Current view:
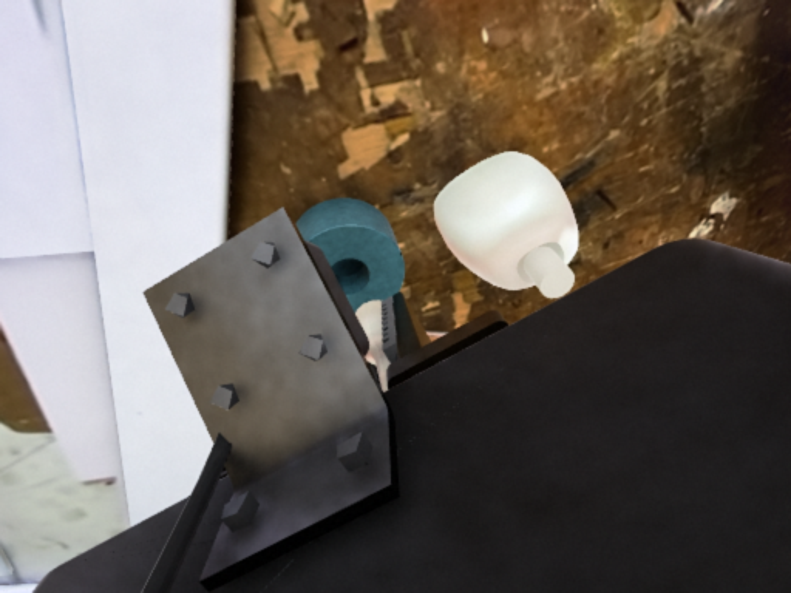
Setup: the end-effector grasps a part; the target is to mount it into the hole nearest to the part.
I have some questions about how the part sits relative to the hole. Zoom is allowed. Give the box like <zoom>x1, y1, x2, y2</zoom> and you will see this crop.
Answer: <zoom>310, 230, 470, 390</zoom>
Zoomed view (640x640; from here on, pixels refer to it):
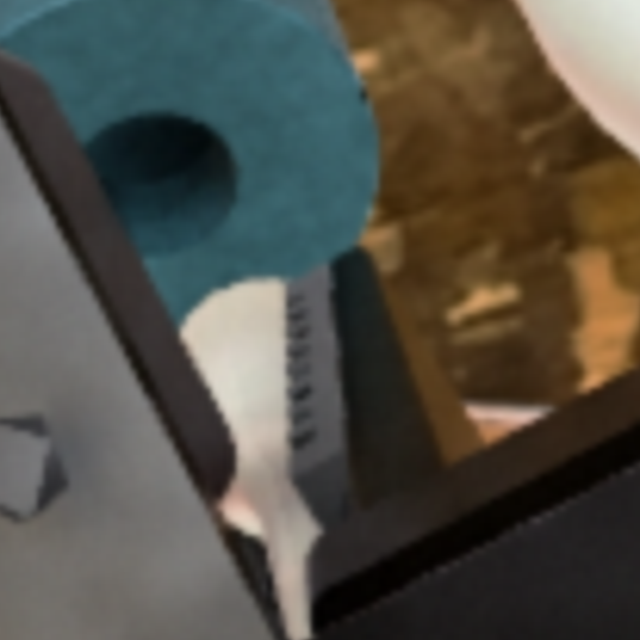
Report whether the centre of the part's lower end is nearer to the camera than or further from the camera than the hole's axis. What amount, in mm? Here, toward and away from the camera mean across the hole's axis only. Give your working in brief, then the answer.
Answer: Leading end at (259, 348), hole at (153, 186)
Gap along the axis ≈ 28.7 mm
Pushed straight in, it lands at (214, 168)
Its miss has a component of 4.5 px nearer to the camera
Scale that way ≈ 8.74 px/mm
Offset = 4.5 / 8.74 = 0.5 mm
So: Nearer, 0.5 mm
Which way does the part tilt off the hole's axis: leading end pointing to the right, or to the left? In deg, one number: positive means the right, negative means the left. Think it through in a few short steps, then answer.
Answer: Leading end at (259, 348)
20 mm back along its center line: (295, 501)
If it were straight, that would be at (298, 504)
The difference has a component of 2.3 px to the left
At about 13.14 px/mm, that's 2.3 / 13.14 = 0.2 mm
Its rear end leans asin(0.2 / 20) = 1° that way, so its leading end points to the right
So: 1
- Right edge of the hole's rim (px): (239, 168)
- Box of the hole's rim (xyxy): [67, 113, 239, 256]
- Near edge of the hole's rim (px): (136, 114)
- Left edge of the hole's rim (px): (68, 205)
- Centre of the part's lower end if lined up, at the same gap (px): (191, 368)
